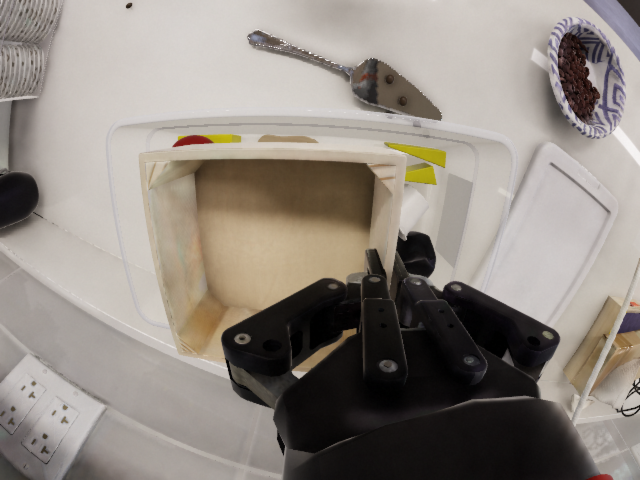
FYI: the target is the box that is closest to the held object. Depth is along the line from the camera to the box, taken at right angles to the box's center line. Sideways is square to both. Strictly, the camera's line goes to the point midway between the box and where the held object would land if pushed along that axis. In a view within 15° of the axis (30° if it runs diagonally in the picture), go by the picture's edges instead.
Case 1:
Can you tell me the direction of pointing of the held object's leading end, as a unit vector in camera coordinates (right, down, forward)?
[0.04, -0.38, 0.92]
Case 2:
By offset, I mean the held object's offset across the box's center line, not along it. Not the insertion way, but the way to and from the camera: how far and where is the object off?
9.4 mm too close to the camera
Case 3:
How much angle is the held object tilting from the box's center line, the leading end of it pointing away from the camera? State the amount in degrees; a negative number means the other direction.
1
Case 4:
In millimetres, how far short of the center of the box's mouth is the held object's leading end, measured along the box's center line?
7.1 mm
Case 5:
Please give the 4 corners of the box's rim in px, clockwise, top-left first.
[109, 127], [515, 145], [457, 350], [143, 319]
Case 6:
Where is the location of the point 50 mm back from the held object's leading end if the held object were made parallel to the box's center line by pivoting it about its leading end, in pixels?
[266, 270]
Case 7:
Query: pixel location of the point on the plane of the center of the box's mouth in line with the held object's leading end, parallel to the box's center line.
[284, 233]
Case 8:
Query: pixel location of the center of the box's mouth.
[291, 249]
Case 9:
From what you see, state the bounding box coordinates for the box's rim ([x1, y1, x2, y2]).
[109, 127, 515, 350]
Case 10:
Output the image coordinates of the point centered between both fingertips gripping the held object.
[378, 264]
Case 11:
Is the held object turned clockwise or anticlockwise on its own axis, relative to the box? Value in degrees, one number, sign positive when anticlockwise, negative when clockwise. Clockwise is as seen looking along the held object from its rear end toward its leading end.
1
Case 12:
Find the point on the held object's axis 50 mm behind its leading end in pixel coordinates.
[268, 270]
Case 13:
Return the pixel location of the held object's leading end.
[282, 236]
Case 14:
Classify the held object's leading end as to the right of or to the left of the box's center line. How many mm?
Left, 9.6 mm
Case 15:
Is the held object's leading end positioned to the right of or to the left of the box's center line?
Left
